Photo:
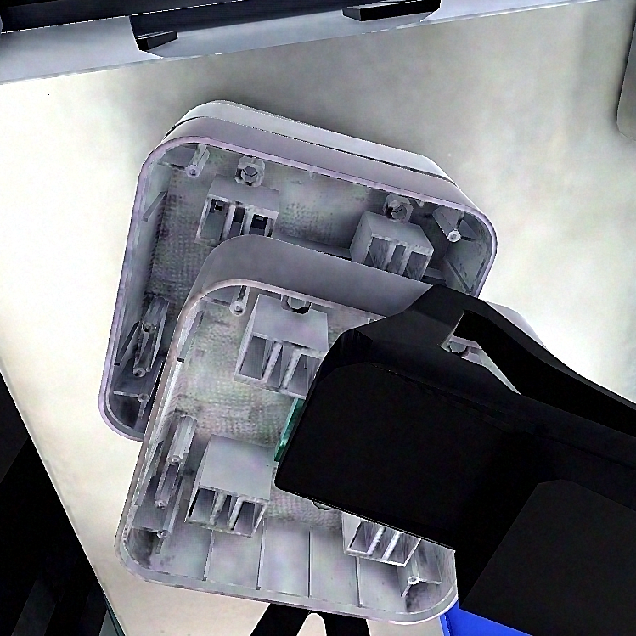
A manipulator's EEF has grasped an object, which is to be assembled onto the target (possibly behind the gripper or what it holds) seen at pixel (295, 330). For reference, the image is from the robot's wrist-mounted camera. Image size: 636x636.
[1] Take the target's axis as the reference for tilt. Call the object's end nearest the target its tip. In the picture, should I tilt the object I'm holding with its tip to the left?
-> Yes
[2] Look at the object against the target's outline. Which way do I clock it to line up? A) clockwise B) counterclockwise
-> B
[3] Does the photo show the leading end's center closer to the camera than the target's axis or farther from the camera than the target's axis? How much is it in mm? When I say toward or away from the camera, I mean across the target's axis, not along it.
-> 25.8 mm farther
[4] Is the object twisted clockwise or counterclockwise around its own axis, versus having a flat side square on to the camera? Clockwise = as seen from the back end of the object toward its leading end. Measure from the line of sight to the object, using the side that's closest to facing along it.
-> clockwise
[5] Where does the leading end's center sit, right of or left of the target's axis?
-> right
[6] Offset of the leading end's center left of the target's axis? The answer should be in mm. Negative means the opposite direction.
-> -9.3
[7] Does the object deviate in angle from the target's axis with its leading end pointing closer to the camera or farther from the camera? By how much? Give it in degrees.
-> 1° farther
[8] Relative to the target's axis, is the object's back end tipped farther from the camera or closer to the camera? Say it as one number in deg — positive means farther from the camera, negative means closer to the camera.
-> -1
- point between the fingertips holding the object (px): (385, 439)
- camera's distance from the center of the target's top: 14.7 cm
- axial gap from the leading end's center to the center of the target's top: 3.1 mm
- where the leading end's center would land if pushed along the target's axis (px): (333, 401)
